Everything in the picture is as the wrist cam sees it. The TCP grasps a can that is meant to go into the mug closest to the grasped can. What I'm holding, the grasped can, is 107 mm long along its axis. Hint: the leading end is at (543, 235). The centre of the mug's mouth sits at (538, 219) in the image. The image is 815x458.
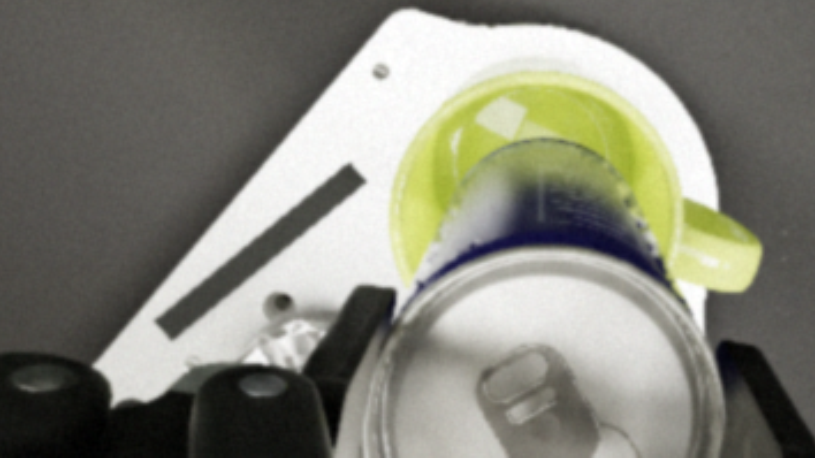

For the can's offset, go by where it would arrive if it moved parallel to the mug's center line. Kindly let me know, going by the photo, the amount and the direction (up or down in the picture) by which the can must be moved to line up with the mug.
Down, 3.8 mm
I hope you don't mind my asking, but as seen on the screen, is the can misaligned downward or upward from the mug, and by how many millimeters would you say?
Upward, 3.8 mm
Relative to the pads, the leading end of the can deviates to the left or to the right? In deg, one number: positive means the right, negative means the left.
0
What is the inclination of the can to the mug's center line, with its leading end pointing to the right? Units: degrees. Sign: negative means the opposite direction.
1
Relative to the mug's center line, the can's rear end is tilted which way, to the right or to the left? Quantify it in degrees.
Left, 1°
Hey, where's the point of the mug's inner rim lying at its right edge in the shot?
(673, 216)
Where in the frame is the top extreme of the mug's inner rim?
(537, 82)
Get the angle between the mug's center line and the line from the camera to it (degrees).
14°
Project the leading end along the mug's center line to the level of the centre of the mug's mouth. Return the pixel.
(540, 206)
